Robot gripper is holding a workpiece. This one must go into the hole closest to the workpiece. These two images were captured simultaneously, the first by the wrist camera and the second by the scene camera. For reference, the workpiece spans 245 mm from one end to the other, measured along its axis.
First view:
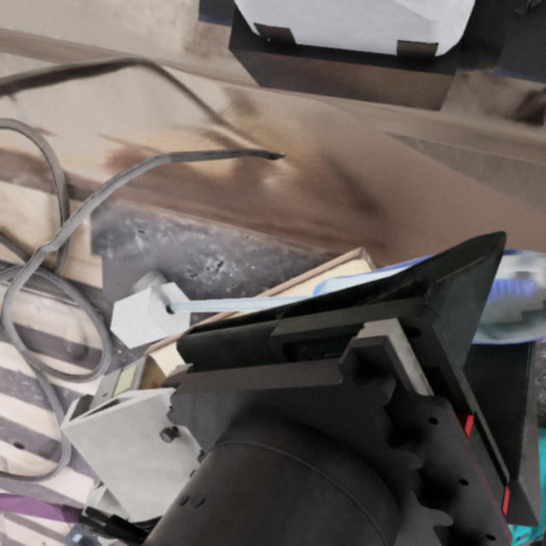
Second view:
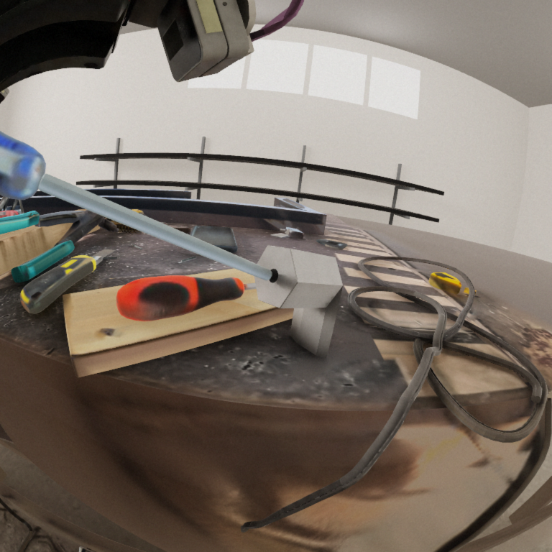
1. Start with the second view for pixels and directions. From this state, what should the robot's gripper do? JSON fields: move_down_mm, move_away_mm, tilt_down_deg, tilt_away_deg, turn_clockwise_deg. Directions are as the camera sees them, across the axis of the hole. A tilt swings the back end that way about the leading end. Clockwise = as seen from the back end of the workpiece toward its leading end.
{"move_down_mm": -0.3, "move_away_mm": 0.1, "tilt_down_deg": 14, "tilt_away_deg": -2, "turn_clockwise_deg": 0}
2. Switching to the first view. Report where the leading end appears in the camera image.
(173, 307)
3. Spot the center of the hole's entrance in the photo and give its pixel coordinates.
(170, 308)
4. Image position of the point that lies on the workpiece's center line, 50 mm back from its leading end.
(217, 305)
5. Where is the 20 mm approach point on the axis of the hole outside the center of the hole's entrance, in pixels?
(189, 301)
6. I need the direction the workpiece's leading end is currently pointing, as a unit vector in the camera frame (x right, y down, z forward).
[-0.68, 0.07, 0.73]
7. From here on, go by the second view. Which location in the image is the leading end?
(269, 275)
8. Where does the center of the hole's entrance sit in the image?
(273, 275)
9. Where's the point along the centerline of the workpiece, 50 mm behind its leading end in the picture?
(196, 244)
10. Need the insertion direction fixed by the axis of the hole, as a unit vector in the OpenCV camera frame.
[0.73, 0.07, 0.68]
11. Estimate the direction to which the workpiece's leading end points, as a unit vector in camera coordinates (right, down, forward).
[0.71, 0.31, 0.64]
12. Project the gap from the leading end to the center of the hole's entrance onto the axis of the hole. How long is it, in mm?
3.4 mm
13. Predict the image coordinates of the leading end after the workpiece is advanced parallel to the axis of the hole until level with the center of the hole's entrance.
(273, 276)
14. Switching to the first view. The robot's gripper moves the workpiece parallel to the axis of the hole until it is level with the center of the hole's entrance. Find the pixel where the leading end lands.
(170, 308)
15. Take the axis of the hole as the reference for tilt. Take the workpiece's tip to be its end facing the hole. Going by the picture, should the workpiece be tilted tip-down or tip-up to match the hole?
tip-down
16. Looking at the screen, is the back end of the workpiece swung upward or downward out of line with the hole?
downward
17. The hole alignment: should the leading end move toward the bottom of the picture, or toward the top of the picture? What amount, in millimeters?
down, 0.3 mm
